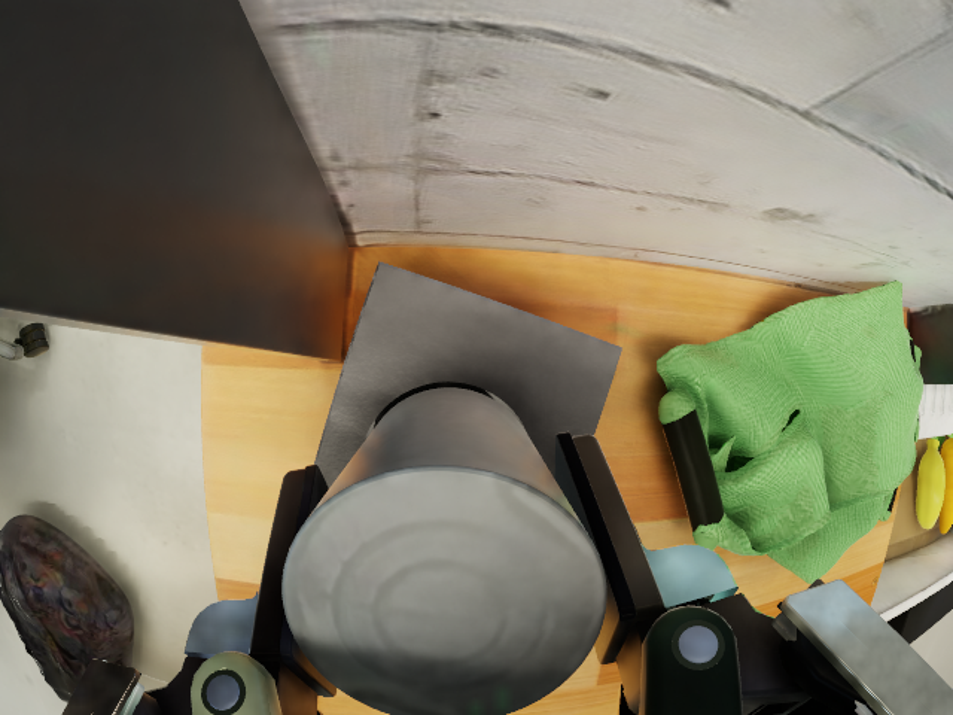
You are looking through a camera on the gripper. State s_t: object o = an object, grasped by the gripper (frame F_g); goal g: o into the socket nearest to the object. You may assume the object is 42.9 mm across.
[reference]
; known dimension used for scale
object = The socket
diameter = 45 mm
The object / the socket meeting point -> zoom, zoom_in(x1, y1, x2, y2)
zoom_in(280, 305, 690, 715)
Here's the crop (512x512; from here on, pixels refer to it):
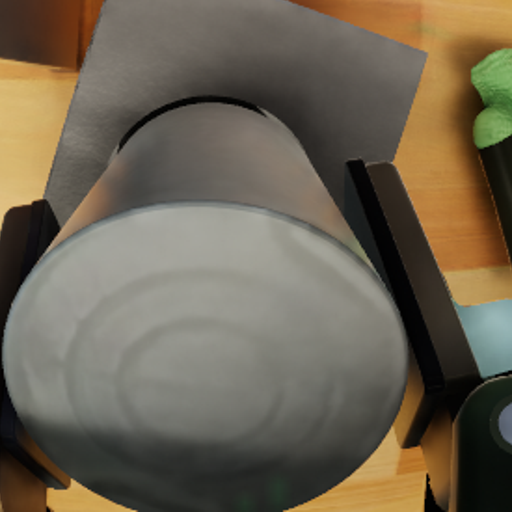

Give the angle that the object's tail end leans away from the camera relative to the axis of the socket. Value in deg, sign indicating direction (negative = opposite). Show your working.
Leading end at [212, 208]
50 mm back along its center line: [206, 339]
If it were straight, that would be at [242, 317]
The difference has a component of 14.3 px further from the camera
At about 7.31 px/mm, that's 14.3 / 7.31 = 2.0 mm
Its tail end leans asin(2.0 / 50) = 2° that way, so its leading end points nearer to the camera
So: 2

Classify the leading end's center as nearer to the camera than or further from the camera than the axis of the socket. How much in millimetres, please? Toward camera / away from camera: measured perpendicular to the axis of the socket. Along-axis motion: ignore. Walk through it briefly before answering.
Leading end at [212, 208], socket at [209, 204]
Gap along the axis ≈ 3.5 mm
Pushed straight in, it lands at [210, 203]
Its miss has a component of 0.4 px nearer to the camera
Scale that way ≈ 4.67 px/mm
Offset = 0.4 / 4.67 = 0.1 mm
So: Nearer, 0.1 mm

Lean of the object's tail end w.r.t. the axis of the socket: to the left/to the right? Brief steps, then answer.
Leading end at [212, 208]
50 mm back along its center line: [206, 339]
If it were straight, that would be at [242, 317]
The difference has a component of 40.7 px to the left
At about 8.45 px/mm, that's 40.7 / 8.45 = 4.8 mm
Its tail end leans asin(4.8 / 50) = 6° that way, so its leading end points to the right
So: Left

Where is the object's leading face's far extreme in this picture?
[237, 300]

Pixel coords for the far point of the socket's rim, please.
[235, 300]

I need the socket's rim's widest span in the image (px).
216 px

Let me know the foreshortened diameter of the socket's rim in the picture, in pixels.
207 px

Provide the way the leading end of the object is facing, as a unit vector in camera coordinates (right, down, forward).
[-0.04, -0.08, 1.00]

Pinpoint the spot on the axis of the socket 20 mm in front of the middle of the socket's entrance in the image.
[217, 233]

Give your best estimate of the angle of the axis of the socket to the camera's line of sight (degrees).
15°

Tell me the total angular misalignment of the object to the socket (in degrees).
6°
